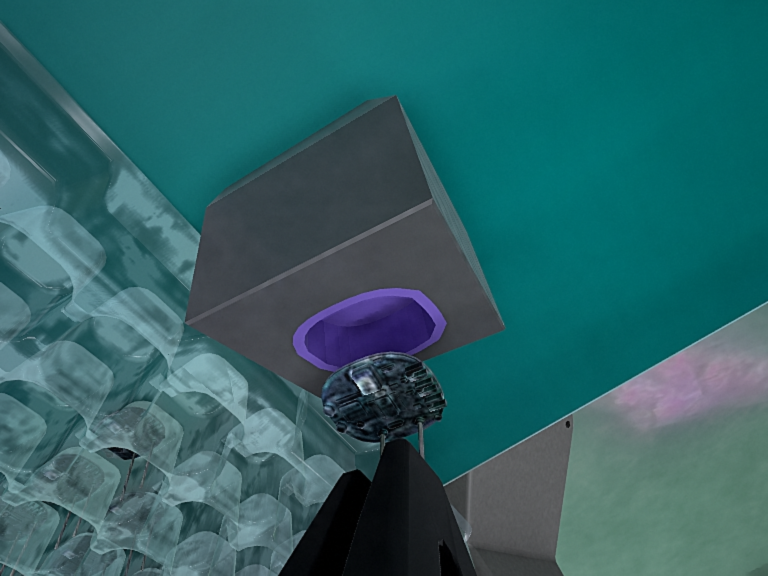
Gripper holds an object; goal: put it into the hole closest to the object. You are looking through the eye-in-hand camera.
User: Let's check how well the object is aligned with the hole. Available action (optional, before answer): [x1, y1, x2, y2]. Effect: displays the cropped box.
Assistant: [170, 220, 520, 570]
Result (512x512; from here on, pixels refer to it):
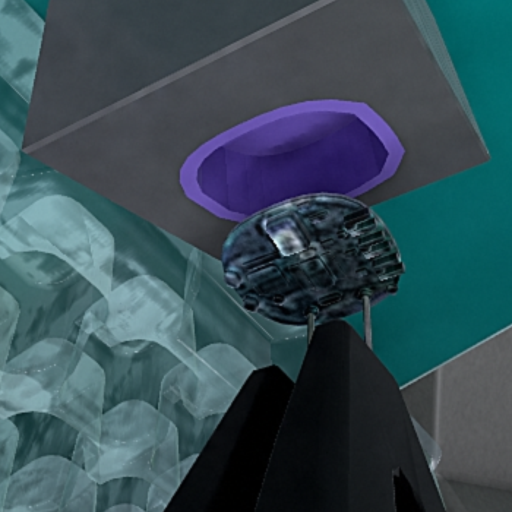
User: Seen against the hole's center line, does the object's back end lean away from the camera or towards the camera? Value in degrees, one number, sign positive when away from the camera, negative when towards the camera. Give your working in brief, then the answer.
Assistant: If it were straight, the object would be seen about 66° from end-on
It's seen about 42° from end-on
Its back end leans 66 - 42 = 24° towards the camera, so its leading end points away from the camera
Answer: -24
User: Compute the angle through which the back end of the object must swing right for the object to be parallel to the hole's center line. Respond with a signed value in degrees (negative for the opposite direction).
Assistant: 12
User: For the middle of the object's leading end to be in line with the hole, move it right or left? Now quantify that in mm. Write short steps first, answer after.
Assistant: Leading end at (311, 260), hole at (293, 168)
Gap along the axis ≈ 15.3 mm
Pushed straight in, it lands at (296, 167)
Its miss has a component of 3.3 px right
Scale that way ≈ 6.53 px/mm
Offset = 3.3 / 6.53 = 0.5 mm
Answer: left, 0.5 mm
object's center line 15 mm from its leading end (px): (299, 349)
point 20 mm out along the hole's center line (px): (313, 294)
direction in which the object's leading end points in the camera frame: [0.09, -0.45, 0.89]
